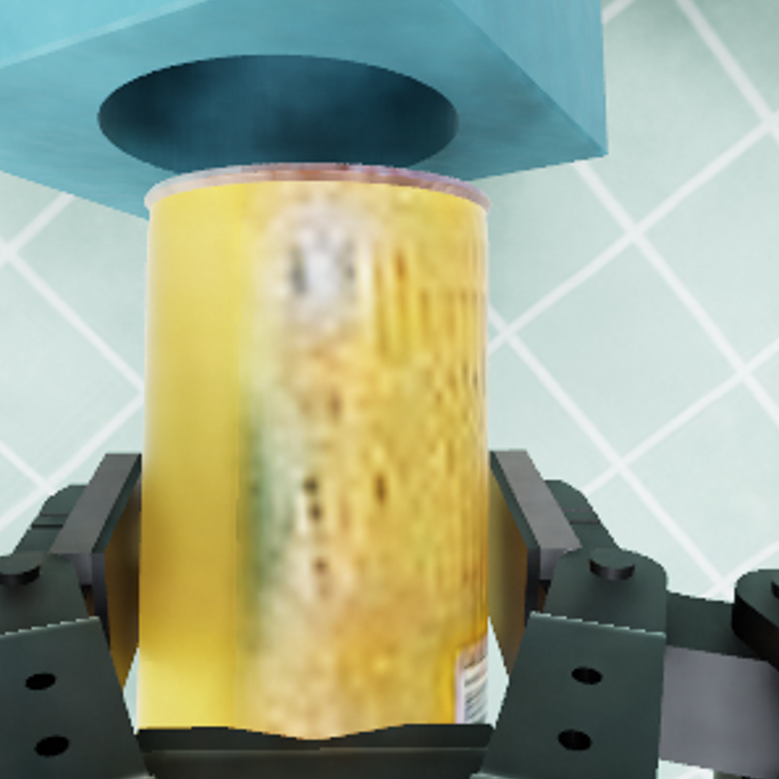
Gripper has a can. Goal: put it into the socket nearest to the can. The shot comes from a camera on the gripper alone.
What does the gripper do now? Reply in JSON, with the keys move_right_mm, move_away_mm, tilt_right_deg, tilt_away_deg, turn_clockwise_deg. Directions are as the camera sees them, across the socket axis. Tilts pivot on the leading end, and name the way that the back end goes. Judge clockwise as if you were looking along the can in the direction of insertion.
{"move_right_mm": -5.6, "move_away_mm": -1.3, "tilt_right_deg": 1, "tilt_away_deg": -6, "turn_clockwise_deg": 0}
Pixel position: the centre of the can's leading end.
(318,201)
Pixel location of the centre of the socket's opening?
(280,131)
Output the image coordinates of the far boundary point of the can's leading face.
(316,229)
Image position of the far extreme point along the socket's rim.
(283,185)
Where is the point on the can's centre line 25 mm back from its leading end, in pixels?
(317,371)
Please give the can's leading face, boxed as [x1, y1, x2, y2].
[145, 161, 491, 229]
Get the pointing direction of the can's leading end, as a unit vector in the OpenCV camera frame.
[0.01, -1.00, 0.03]
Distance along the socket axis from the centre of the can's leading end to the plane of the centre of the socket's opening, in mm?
10 mm
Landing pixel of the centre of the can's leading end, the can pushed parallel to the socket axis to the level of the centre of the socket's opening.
(318,134)
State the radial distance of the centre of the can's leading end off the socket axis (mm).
6
